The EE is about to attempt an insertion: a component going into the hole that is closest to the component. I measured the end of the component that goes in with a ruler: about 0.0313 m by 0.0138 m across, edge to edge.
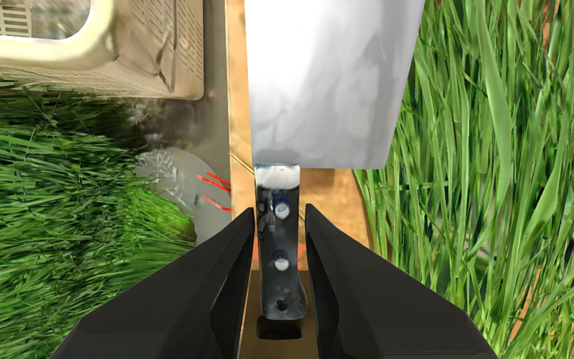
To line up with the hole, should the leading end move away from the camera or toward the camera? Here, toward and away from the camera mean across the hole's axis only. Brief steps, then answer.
Leading end at [281, 314], hole at [280, 326]
Gap along the axis ≈ 12.3 mm
Pushed straight in, it lands at [280, 323]
Its miss has a component of 3.3 px away from the camera
Scale that way ≈ 1.65 px/mm
Offset = 3.3 / 1.65 = 2.0 mm
Answer: Toward
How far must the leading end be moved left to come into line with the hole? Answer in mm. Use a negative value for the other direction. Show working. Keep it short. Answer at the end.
Leading end at [281, 314], hole at [280, 326]
Gap along the axis ≈ 12.3 mm
Pushed straight in, it lands at [280, 323]
Its miss has a component of 0.1 px right
Scale that way ≈ 1.45 px/mm
Offset = 0.1 / 1.45 = 0.1 mm
Answer: 0.1
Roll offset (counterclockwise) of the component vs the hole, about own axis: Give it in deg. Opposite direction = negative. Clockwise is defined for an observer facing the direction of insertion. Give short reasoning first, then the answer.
Across its leading end, its midline runs from [266, 313] to [295, 315]
Matched to the hole, that would run from [266, 314] to [295, 315]
So it's rolled about 1° clockwise
Answer: -1
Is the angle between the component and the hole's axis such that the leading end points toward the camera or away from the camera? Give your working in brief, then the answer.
Leading end at [281, 314]
50 mm back along its center line: [288, 252]
If it were straight, that would be at [284, 267]
The difference has a component of 16.5 px away from the camera
At about 1.55 px/mm, that's 16.5 / 1.55 = 10.6 mm
Its tail end leans asin(10.6 / 50) = 12° that way, so its leading end points toward the camera
Answer: Toward
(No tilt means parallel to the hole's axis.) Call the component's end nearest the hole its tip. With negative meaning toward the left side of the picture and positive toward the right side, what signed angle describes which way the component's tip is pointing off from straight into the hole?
-3°
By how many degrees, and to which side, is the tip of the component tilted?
3° to the left
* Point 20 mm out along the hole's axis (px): [281, 311]
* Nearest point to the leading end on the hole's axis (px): [280, 317]
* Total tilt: 13°
